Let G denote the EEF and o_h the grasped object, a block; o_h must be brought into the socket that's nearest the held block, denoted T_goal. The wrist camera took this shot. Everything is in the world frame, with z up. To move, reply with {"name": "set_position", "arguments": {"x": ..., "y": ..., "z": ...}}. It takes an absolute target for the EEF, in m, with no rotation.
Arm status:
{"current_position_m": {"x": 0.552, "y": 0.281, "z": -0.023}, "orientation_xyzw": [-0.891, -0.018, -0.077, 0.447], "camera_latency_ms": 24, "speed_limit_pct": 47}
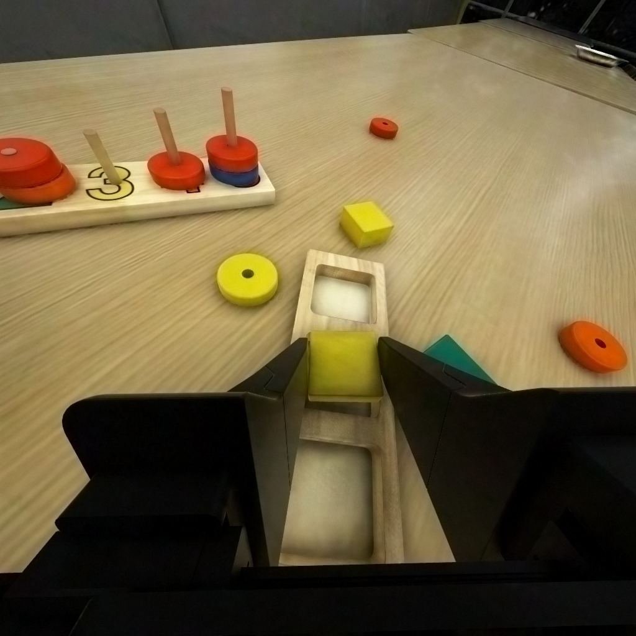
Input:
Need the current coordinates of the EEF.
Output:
{"x": 0.552, "y": 0.281, "z": -0.023}
